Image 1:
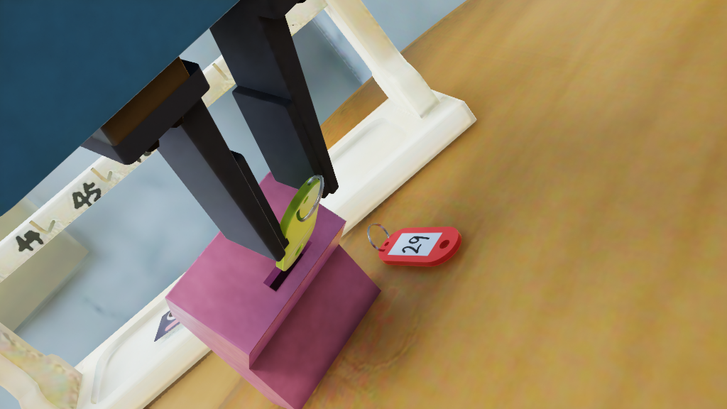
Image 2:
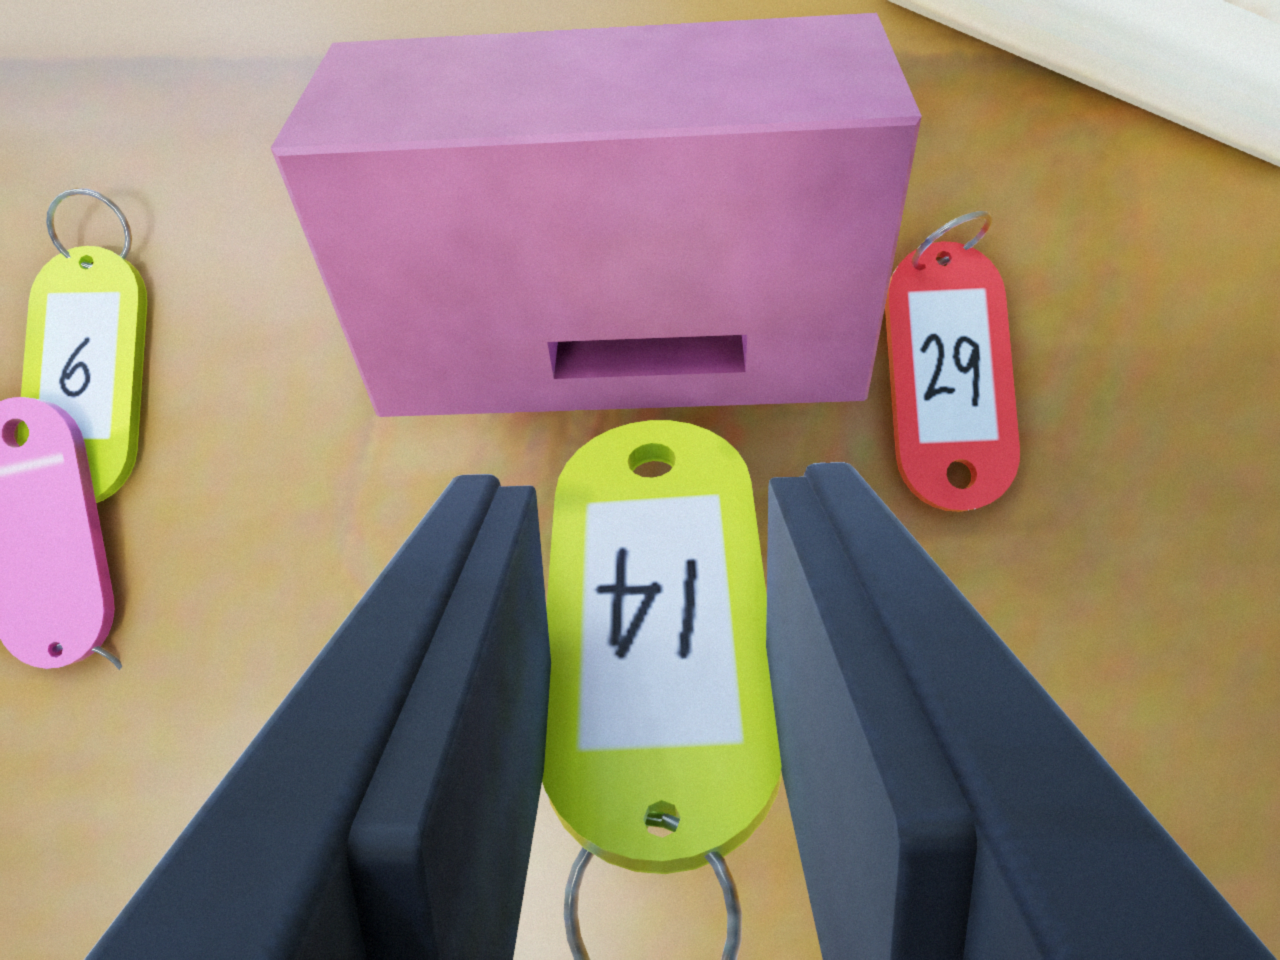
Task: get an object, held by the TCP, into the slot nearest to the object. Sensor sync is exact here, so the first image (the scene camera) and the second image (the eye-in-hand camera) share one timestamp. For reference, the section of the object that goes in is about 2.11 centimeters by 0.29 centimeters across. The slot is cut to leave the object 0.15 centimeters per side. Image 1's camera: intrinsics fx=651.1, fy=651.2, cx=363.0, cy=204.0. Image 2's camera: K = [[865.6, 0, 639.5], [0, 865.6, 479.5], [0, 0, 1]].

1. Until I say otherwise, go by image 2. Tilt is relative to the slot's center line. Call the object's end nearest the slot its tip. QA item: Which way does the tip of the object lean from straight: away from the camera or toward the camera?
The tip leans 2° away from the camera.
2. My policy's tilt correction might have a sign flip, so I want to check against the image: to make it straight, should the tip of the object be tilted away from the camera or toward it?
The tip should be tilted toward the camera.
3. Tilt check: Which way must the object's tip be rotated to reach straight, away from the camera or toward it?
The tip must be rotated 2° toward the camera.
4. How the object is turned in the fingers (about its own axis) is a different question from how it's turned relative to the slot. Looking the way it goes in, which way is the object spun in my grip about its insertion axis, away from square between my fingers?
Counterclockwise
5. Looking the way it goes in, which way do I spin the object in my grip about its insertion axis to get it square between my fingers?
Clockwise
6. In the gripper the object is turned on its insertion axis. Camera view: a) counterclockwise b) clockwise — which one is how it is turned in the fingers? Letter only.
a
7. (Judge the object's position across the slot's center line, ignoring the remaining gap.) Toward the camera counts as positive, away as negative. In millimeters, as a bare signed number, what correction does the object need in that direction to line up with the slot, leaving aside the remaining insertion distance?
1.9
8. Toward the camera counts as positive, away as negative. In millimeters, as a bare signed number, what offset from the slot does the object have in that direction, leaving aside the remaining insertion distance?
-1.9
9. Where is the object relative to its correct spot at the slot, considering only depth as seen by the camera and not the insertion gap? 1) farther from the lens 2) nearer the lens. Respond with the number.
1
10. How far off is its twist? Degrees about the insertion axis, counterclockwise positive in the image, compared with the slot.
+2
